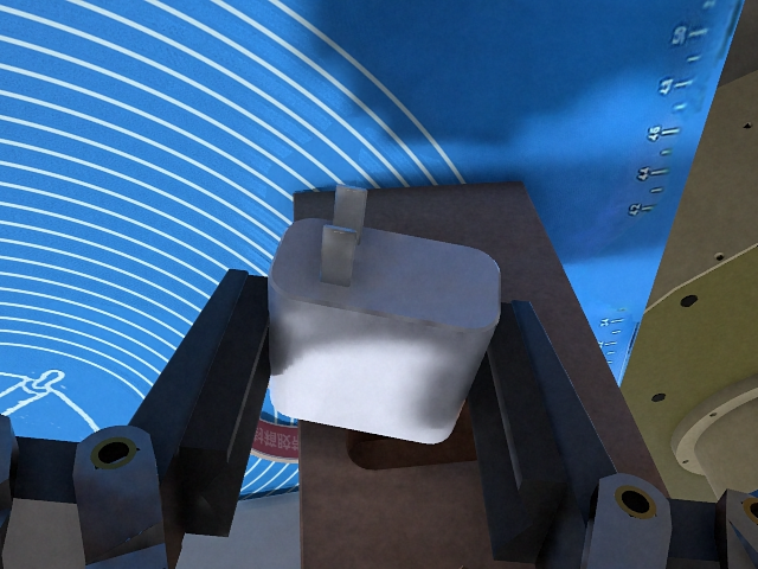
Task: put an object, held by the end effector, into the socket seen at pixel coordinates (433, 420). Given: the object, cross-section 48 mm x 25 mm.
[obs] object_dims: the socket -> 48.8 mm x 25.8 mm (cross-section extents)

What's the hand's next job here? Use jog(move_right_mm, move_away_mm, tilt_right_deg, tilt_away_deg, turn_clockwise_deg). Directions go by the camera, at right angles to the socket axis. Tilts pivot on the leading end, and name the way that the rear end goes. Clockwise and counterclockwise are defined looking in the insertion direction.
jog(18.8, -0.8, -6, 1, -15)
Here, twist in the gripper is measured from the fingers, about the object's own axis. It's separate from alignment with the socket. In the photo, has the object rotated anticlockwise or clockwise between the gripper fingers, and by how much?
It has rotated 5° clockwise between the fingers.
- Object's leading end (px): [365, 389]
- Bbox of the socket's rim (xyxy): [341, 375, 533, 472]
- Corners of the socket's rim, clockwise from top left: [341, 389], [507, 375], [533, 455], [348, 472]
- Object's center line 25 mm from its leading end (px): [376, 329]
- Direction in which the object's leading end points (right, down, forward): [-0.12, 0.68, 0.72]
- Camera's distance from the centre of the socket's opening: 17.0 cm
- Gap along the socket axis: 11.0 mm
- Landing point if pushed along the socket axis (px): [365, 412]
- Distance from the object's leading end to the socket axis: 18.8 mm
